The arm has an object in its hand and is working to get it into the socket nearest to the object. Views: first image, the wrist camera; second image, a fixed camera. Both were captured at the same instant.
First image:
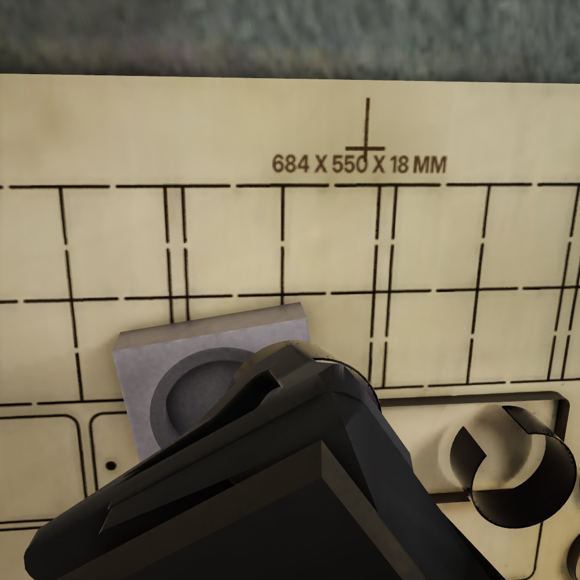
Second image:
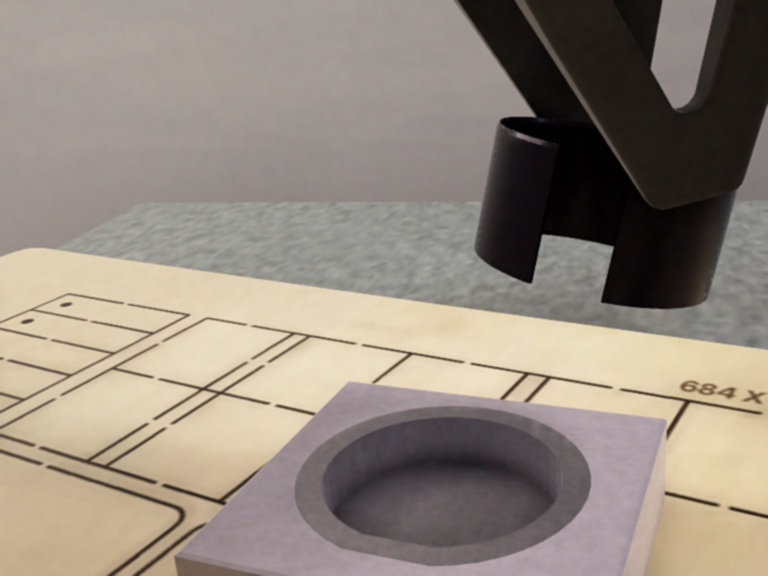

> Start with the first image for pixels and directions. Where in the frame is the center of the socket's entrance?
[223, 414]

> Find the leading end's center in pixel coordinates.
[290, 406]

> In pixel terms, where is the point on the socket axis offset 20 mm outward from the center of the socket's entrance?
[223, 441]

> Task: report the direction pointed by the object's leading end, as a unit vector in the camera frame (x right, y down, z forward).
[-0.29, -0.13, 0.95]

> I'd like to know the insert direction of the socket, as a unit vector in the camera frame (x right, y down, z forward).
[-0.11, -0.28, 0.95]

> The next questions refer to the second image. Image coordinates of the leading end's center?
[589, 266]

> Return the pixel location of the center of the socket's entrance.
[440, 474]

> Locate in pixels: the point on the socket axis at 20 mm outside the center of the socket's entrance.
[434, 381]

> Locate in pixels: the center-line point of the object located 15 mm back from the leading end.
[607, 188]

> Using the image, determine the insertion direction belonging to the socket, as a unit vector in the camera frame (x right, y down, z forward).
[0.08, 0.94, 0.34]

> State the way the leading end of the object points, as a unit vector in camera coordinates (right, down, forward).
[-0.15, 0.94, 0.31]

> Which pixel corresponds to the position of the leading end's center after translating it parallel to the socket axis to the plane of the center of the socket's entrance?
[589, 444]

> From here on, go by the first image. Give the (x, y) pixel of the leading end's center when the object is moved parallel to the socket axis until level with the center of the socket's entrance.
[279, 359]

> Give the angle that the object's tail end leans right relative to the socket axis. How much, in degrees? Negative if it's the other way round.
10.8

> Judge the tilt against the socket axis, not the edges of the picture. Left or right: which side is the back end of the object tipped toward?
Right

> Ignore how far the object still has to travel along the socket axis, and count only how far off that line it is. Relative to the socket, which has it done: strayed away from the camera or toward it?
toward

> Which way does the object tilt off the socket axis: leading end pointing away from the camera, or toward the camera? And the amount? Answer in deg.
Away, 7.5°

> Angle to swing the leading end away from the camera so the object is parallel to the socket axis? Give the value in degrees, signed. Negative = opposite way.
-7.5

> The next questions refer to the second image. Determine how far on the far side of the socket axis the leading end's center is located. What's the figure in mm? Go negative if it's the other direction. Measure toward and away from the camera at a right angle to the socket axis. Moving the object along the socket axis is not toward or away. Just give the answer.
11

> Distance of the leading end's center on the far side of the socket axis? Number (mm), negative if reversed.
11
